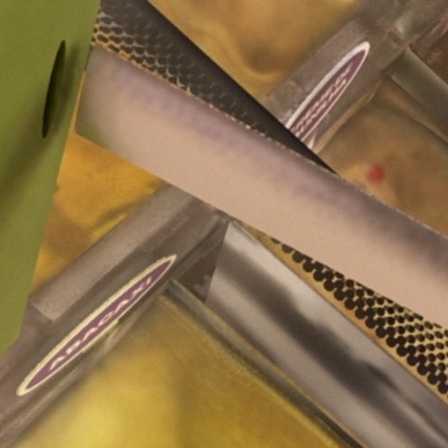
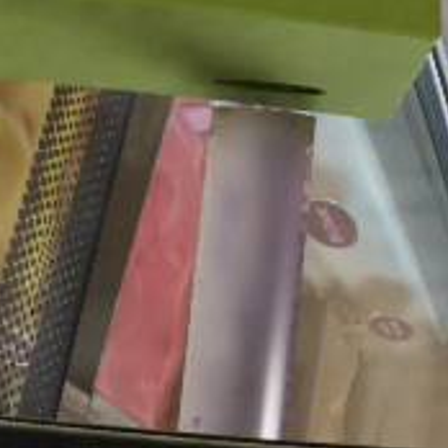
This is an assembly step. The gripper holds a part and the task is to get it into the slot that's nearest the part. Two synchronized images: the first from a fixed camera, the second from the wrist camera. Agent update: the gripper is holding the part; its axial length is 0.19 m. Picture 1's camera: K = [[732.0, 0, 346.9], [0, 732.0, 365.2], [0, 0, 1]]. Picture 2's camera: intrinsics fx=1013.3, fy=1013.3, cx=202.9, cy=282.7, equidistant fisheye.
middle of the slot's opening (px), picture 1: (53, 91)
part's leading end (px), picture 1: (85, 89)
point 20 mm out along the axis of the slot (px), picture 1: (176, 166)
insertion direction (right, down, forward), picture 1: [-0.85, -0.50, -0.14]
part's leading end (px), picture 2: (264, 111)
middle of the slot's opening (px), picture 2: (270, 86)
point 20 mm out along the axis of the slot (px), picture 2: (258, 212)
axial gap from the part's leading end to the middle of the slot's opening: 2.3 mm
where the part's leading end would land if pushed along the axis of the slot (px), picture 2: (265, 98)
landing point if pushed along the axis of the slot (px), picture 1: (71, 80)

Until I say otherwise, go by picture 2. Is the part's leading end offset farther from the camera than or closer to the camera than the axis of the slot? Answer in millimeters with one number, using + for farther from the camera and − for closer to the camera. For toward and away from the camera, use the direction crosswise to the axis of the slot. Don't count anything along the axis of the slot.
5.0

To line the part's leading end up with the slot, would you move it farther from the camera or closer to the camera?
closer

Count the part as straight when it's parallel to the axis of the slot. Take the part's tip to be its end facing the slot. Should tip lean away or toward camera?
away

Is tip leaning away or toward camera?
toward

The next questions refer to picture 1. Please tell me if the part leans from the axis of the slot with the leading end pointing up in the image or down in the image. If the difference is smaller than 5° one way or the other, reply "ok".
ok
